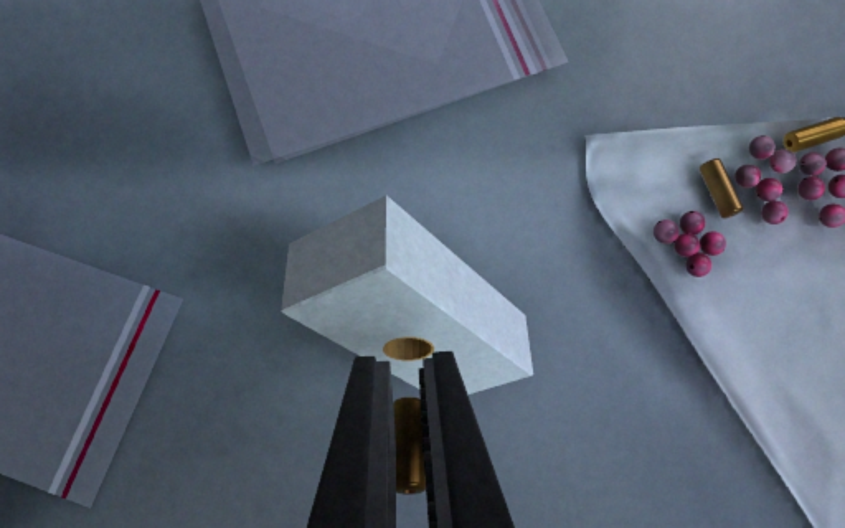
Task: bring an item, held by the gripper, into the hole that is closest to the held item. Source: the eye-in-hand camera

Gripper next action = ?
Swing the item's back end 3° towards the camera, pivoting on its leading end. Shift the item 4.1 mm away from the camera. Then guide it straight in.
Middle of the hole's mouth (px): (408, 349)
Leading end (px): (408, 401)
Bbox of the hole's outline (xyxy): [385, 338, 431, 359]
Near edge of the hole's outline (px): (408, 338)
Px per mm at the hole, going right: 4.1
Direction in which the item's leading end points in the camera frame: [-0.02, -0.85, 0.53]
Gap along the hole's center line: 15.0 mm
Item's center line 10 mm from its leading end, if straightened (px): (409, 445)
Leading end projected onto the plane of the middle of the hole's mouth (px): (408, 341)
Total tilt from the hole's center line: 3°
